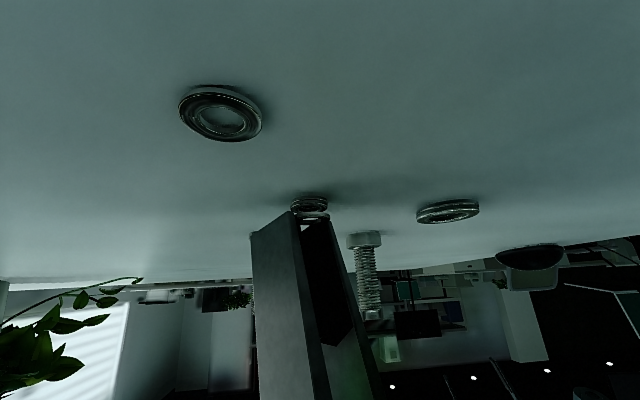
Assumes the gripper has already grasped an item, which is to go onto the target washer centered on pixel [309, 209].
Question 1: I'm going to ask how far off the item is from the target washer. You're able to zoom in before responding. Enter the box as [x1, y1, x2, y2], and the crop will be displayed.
[260, 180, 360, 280]
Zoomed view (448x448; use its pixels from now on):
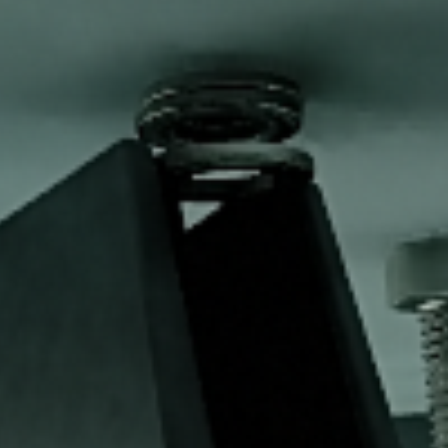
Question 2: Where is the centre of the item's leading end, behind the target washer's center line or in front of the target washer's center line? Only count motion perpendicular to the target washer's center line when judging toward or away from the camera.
In front
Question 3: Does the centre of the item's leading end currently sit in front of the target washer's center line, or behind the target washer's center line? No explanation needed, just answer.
In front
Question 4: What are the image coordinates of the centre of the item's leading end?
(226, 166)
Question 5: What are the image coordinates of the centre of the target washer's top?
(219, 132)
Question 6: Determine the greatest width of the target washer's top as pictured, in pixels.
167 px
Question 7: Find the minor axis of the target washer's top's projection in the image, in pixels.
47 px
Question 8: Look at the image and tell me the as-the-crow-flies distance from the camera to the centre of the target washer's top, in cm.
13.2 cm
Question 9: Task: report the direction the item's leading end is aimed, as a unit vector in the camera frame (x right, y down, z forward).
[-0.06, -0.94, 0.32]
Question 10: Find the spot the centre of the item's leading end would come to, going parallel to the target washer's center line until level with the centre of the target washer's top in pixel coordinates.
(223, 116)
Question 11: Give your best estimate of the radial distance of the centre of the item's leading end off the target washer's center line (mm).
6 mm
